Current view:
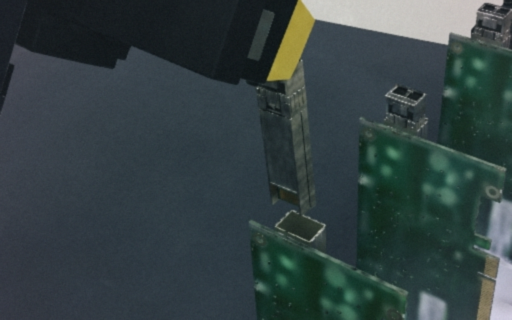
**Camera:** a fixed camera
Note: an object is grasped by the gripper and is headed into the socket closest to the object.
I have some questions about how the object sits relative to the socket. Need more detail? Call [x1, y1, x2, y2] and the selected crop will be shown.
[220, 60, 430, 270]
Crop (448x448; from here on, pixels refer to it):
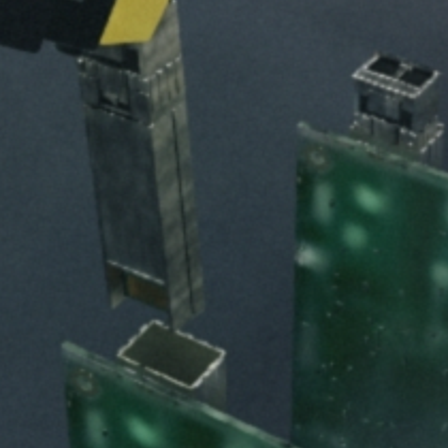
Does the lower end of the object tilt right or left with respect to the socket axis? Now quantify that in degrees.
3 degrees right
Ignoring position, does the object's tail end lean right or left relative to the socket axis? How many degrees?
3 degrees left
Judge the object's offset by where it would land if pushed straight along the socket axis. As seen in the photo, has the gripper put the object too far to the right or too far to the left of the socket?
It has put it too far to the left.
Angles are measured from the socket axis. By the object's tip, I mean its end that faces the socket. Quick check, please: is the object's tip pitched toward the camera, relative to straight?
Yes
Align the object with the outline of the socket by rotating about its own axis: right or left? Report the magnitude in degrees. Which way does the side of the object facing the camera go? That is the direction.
3 degrees right
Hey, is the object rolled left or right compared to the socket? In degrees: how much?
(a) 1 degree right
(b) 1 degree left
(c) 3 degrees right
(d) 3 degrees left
d
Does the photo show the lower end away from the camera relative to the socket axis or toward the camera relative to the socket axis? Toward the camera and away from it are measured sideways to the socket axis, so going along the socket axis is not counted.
away
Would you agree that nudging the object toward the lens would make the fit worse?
No
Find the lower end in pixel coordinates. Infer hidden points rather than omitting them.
(157, 310)
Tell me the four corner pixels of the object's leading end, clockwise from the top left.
(108, 310), (140, 284), (206, 310), (174, 338)
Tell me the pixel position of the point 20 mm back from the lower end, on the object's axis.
(145, 209)
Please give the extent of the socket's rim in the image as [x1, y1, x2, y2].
[119, 322, 223, 387]
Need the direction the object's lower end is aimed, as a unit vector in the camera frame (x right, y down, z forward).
[0.11, 0.82, 0.56]
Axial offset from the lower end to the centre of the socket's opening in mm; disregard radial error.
7.9 mm
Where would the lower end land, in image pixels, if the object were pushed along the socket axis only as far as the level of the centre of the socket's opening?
(158, 347)
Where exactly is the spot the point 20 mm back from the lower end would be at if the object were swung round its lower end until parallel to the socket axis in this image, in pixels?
(153, 213)
